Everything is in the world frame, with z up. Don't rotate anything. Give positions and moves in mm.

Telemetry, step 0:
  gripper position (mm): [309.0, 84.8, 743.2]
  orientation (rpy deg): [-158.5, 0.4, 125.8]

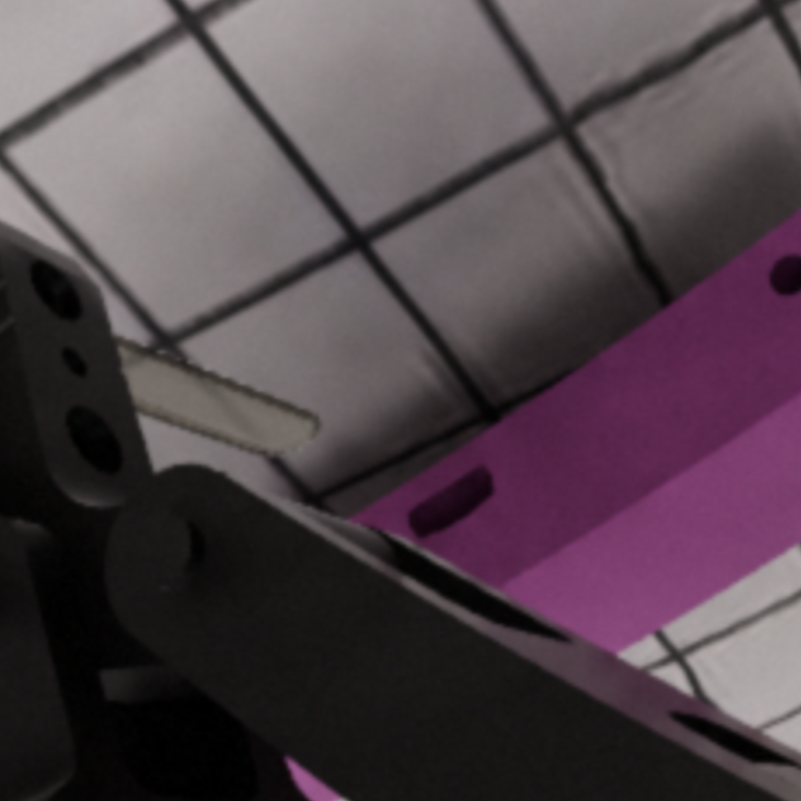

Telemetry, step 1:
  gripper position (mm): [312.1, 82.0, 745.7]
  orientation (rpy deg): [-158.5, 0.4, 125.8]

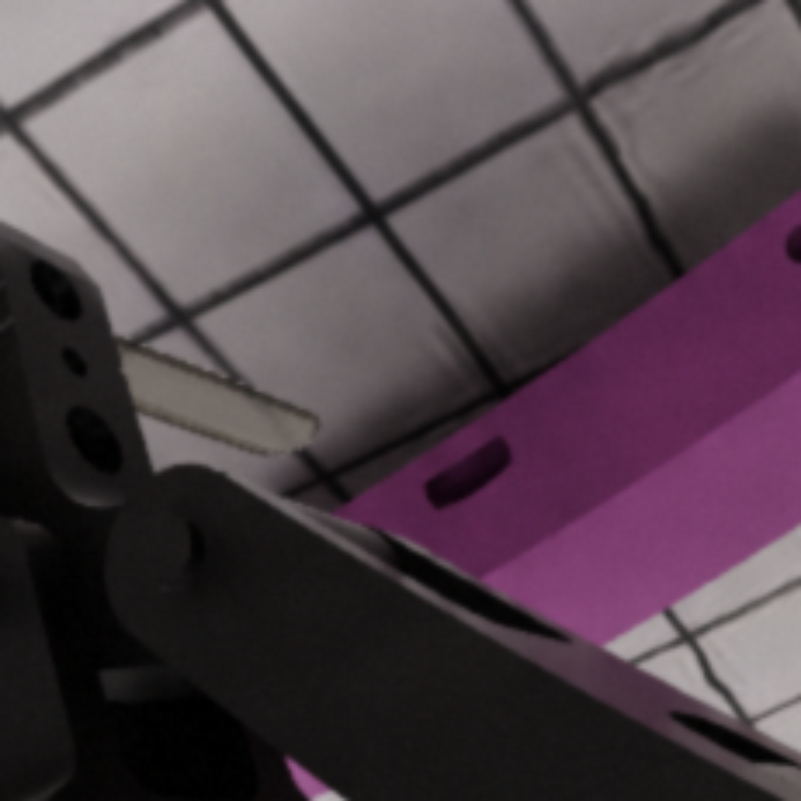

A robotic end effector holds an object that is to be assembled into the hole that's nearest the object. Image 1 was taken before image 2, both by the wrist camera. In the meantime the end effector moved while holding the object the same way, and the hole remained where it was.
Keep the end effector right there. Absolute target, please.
[312.1, 82.0, 745.7]
